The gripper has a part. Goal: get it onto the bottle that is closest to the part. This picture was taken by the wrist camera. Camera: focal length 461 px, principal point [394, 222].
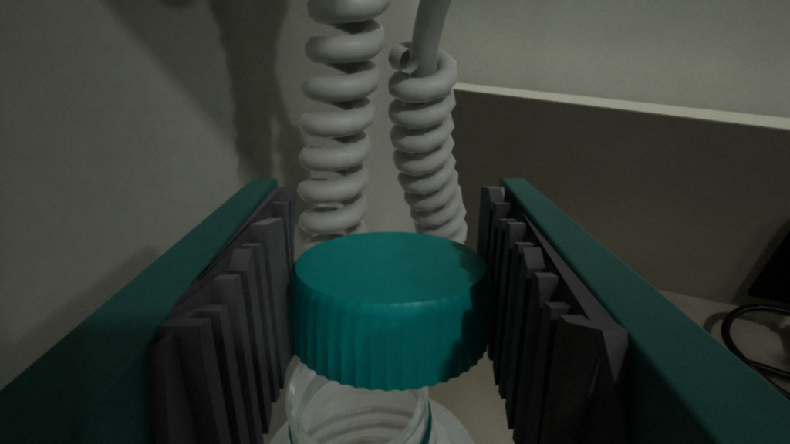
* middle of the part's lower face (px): [390, 328]
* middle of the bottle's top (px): [356, 387]
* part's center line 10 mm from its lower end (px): [390, 272]
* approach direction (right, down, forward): [0.01, 0.77, 0.64]
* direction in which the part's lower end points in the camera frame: [-0.01, 0.96, 0.29]
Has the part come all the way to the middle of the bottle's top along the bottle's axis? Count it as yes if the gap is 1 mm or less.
no
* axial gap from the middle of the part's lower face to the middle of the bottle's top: 20.4 mm
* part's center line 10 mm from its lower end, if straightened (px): [388, 287]
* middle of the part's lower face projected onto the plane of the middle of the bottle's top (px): [392, 395]
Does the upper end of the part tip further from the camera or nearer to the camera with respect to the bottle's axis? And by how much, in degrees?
further, 22.3°
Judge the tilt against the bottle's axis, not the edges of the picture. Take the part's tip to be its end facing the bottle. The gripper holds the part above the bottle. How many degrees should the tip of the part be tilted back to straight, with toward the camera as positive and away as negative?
-22.3°
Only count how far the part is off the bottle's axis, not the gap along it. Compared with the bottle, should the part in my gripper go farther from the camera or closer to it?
It should go farther from the camera.
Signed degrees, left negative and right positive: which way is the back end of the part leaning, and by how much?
+3.4°
